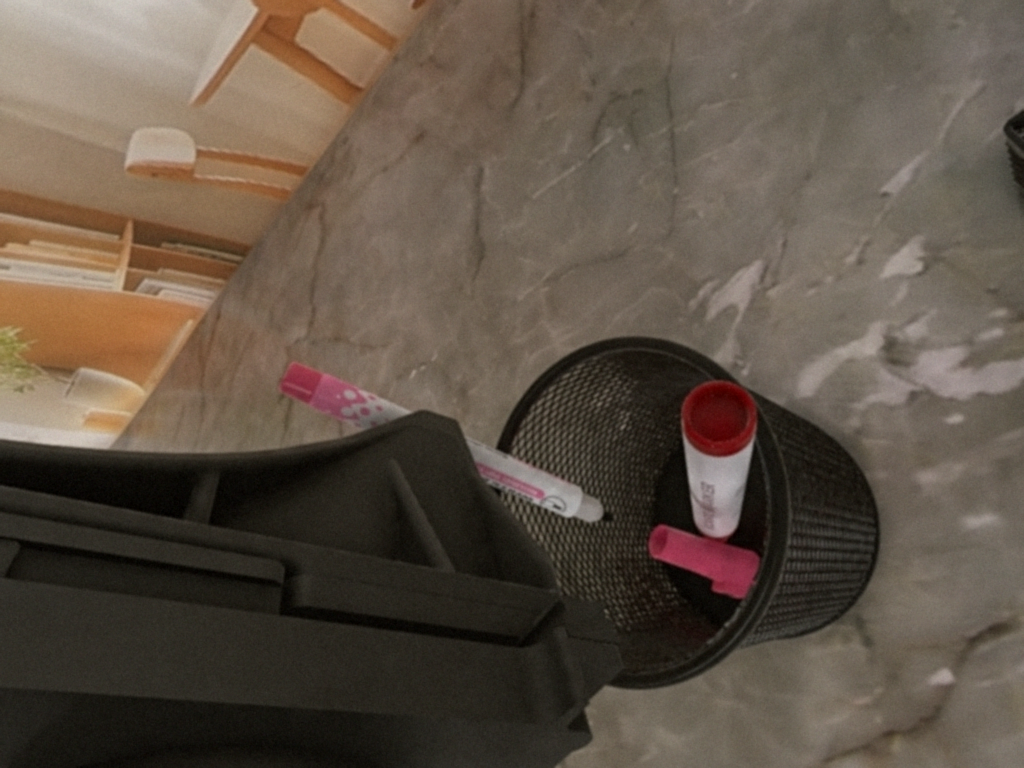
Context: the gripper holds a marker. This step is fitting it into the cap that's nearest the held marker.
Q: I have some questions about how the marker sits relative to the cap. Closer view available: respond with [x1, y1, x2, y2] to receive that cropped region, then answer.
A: [530, 420, 730, 620]
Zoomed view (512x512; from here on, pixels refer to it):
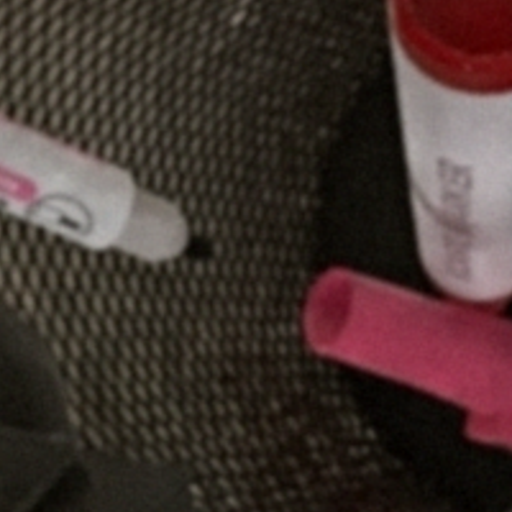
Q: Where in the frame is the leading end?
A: (214,255)
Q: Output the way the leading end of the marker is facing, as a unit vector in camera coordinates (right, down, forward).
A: [0.86, 0.42, 0.28]
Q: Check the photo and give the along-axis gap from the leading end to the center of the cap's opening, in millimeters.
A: 17.4 mm
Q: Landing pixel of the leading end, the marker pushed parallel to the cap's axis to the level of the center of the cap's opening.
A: (332,297)
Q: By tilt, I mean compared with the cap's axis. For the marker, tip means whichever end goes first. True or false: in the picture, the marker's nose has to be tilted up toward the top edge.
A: True
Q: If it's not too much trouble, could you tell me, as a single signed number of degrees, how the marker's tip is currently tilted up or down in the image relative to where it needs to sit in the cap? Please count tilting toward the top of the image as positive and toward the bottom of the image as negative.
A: -4°
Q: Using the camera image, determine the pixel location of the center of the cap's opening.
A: (327,309)
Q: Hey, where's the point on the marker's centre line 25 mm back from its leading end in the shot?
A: (41,180)
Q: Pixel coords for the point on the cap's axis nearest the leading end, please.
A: (209,268)
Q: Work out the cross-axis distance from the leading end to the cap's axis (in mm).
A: 1.7 mm
